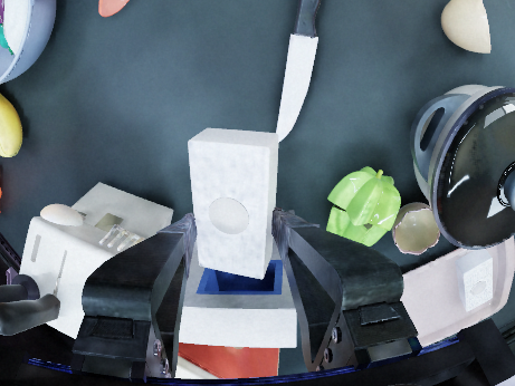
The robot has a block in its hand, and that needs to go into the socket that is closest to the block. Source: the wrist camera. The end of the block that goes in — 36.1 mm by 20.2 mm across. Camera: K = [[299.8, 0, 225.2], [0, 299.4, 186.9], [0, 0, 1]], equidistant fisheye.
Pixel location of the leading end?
(236, 261)

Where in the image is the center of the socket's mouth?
(241, 276)

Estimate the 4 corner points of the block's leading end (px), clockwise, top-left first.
(212, 244), (271, 256), (263, 280), (198, 266)

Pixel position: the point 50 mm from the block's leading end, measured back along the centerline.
(235, 180)

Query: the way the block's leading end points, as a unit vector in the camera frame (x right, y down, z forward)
[0.03, 0.89, 0.46]

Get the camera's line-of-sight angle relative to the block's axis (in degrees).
49°

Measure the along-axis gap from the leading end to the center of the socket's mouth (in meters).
0.0213 m

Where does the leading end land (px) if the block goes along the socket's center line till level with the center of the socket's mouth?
(240, 288)

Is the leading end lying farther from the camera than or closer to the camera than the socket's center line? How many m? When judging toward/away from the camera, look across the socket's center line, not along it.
closer, 0.0103 m

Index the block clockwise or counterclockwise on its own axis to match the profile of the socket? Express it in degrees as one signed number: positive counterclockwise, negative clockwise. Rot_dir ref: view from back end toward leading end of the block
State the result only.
9

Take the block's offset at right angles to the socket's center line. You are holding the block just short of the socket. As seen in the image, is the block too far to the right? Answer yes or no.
No

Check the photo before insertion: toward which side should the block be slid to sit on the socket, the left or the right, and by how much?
The right, 1.4 mm

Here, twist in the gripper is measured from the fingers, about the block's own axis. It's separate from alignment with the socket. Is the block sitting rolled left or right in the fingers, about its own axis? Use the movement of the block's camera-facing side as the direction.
left

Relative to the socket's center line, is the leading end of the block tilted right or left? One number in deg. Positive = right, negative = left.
-7

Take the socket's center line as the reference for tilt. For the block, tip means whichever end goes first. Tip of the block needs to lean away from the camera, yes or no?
No

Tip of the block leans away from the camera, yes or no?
Yes
